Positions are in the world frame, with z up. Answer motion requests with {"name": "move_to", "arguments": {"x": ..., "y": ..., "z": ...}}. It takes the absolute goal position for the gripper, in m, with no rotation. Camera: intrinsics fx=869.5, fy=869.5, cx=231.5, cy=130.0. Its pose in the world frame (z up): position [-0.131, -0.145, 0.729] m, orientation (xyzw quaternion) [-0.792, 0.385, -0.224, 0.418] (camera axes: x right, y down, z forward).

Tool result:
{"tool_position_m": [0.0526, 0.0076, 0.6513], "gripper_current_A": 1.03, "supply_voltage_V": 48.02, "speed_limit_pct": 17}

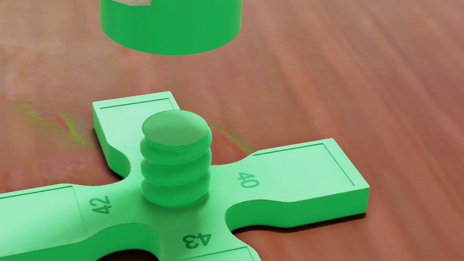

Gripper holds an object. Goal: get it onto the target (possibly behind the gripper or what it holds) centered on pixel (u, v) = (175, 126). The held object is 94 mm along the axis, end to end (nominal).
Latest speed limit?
17%

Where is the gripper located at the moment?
[0.0526, 0.0076, 0.6513]

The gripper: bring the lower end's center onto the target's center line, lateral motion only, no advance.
{"name": "move_to", "arguments": {"x": 0.0545, "y": 0.0077, "z": 0.6513}}
